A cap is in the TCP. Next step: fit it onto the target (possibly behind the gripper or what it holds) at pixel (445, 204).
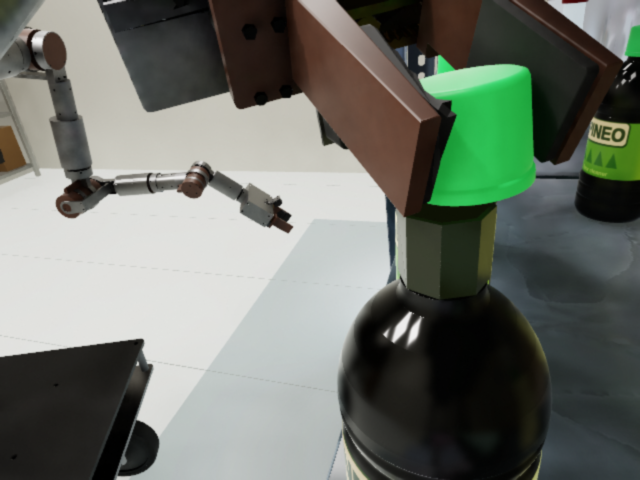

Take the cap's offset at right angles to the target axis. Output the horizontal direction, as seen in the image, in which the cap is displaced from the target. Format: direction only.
right
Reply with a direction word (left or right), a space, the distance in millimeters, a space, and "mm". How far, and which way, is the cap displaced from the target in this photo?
right 5 mm
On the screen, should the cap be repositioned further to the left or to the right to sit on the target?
It should be repositioned further to the left.
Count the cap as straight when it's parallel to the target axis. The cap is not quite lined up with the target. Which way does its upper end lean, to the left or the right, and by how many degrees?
To the left, 7°
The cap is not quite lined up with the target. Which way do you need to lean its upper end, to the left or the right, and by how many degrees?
To the right, 7°
